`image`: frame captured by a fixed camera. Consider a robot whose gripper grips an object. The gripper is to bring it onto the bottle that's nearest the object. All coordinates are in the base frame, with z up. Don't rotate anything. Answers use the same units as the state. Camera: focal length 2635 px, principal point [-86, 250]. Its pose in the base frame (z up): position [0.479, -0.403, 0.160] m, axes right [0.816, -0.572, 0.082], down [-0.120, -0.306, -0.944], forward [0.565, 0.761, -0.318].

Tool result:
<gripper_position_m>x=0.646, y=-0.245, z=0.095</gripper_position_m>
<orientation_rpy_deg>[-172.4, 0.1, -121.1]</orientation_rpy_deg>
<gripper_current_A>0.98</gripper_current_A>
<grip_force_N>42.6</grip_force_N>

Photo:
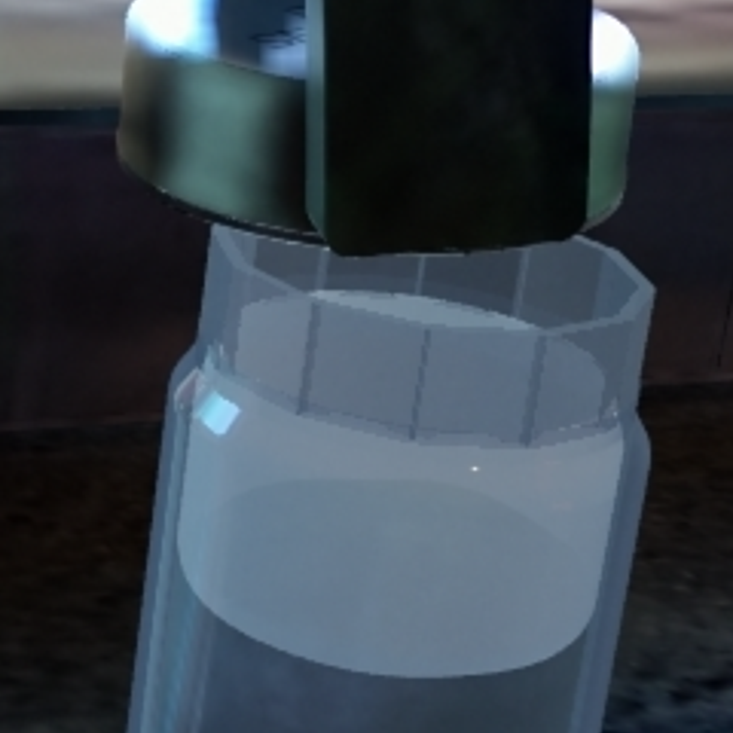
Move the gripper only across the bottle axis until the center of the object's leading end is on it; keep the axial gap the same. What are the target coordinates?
x=0.647, y=-0.253, z=0.095
